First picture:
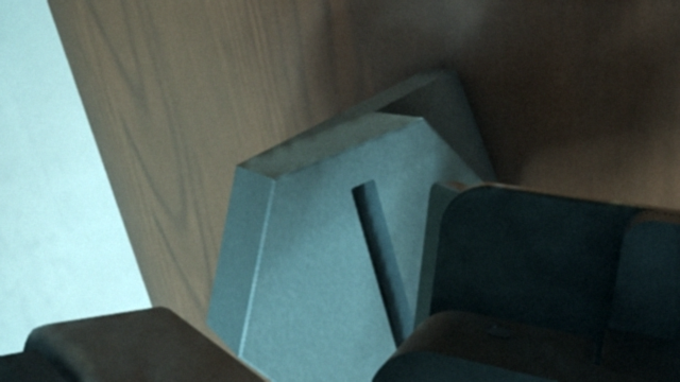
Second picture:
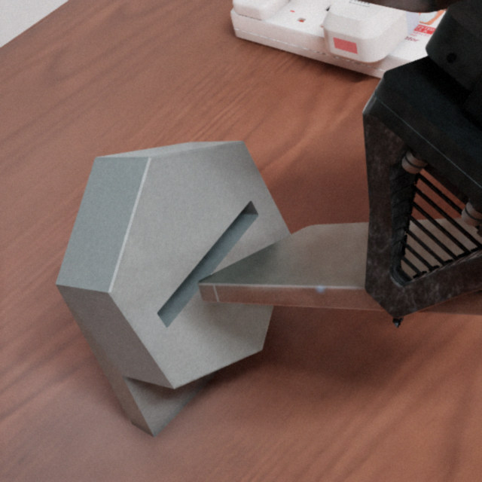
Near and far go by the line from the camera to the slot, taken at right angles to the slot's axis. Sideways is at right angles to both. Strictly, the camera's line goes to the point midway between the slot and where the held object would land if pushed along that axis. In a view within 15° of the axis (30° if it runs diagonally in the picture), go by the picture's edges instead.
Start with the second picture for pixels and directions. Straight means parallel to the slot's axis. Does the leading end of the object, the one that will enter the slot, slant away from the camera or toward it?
away

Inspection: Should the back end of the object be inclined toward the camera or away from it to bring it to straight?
The back end should be inclined 5.5° away from the camera.

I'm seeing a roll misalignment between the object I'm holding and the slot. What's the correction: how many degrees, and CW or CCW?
21.9° CCW

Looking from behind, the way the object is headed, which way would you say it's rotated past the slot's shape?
Clockwise.

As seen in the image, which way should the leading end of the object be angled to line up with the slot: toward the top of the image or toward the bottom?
top

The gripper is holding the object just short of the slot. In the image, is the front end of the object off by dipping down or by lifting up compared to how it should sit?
down

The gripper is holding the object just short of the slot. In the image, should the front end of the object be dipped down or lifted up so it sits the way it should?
up

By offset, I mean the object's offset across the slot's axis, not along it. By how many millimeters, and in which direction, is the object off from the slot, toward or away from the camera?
3.0 mm away from the camera

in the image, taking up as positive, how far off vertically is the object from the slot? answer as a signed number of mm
+2.4 mm
